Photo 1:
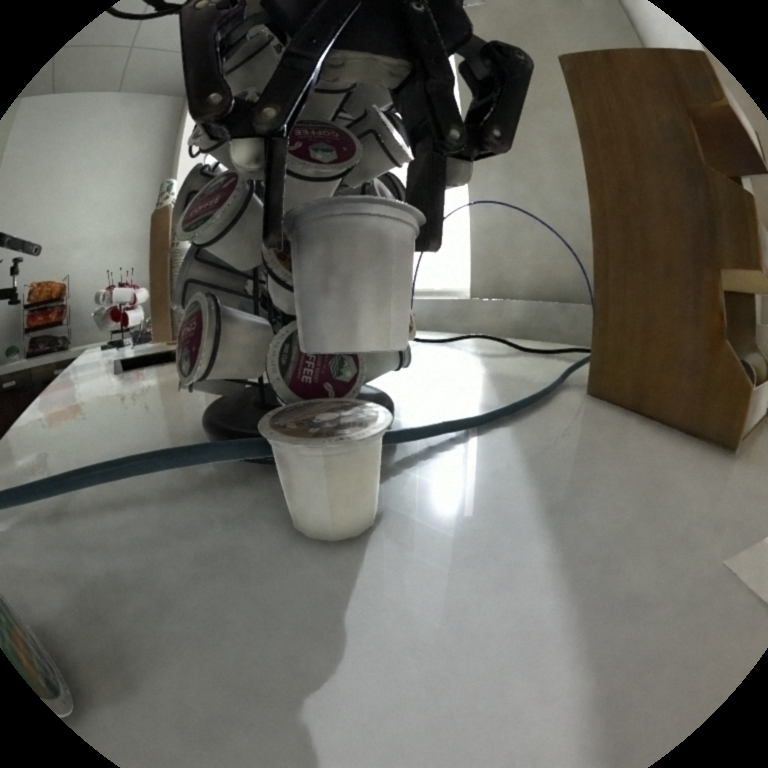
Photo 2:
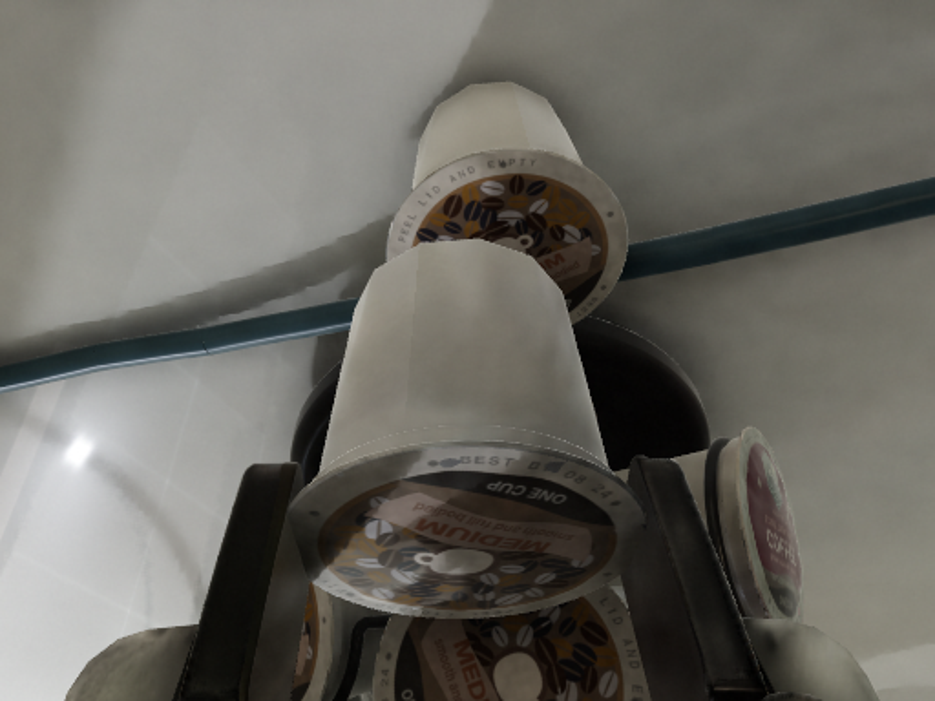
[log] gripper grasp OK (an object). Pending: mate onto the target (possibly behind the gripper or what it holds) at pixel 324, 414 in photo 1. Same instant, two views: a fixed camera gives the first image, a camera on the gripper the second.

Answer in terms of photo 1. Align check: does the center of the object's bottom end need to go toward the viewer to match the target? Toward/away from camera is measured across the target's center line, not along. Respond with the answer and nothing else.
No
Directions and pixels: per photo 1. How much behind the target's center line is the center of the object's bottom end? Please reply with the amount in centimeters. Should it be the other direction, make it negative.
-0.47
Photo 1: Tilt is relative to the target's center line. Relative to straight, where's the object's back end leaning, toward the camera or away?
It's leaning away from the camera.
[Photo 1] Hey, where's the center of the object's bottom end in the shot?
[354, 350]
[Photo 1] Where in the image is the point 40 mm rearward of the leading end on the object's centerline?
[352, 236]
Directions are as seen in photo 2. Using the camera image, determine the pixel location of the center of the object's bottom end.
[460, 315]
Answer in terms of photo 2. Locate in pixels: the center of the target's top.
[507, 260]
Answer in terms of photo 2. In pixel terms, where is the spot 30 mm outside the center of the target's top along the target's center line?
[521, 362]
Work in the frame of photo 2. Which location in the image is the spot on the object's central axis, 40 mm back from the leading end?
[464, 516]
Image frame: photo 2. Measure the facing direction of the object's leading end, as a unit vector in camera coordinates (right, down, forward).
[-0.02, -0.75, 0.66]
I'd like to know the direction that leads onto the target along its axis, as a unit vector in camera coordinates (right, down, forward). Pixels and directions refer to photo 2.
[-0.04, -0.70, 0.72]
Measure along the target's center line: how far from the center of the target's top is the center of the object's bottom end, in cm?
2.44 cm
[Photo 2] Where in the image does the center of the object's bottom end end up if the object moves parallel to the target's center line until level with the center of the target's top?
[456, 235]
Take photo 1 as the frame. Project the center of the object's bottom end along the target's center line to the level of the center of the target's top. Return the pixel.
[356, 417]
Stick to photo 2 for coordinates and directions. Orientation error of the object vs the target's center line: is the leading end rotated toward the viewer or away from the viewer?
Toward
